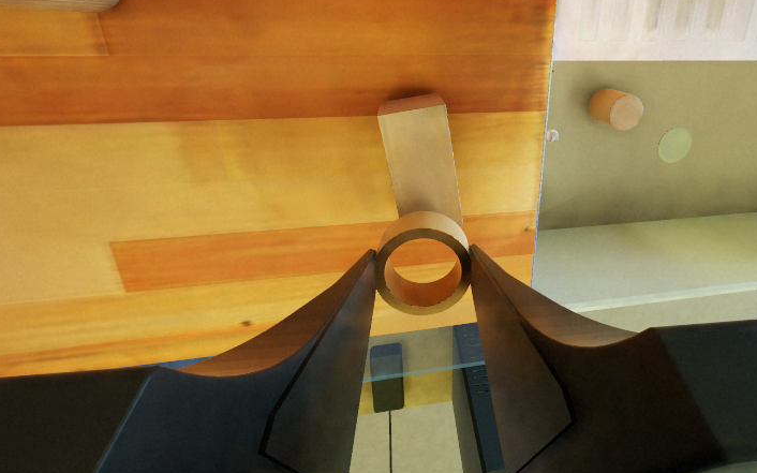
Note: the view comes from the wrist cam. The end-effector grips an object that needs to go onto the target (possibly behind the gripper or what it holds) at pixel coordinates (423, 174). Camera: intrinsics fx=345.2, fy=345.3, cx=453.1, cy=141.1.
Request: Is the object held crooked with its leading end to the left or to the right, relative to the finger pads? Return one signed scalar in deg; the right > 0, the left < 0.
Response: 1
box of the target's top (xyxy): [376, 103, 464, 239]
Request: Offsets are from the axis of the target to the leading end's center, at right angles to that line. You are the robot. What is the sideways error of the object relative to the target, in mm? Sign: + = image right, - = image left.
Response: -5.3 mm
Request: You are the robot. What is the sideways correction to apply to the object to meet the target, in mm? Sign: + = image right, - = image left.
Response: +5.3 mm
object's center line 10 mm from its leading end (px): (423, 265)
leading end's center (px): (423, 252)
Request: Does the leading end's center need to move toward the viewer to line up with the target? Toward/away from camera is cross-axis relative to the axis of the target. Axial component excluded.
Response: yes
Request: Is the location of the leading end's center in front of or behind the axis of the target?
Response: behind
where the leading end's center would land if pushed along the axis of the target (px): (421, 237)
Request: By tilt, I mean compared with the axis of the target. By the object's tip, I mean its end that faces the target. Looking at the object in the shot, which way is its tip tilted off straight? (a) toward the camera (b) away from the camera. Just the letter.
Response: b
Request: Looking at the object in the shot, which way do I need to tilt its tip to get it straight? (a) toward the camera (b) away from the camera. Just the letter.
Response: a
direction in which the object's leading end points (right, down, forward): [-0.07, -0.24, 0.97]
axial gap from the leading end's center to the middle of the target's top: 11.7 mm
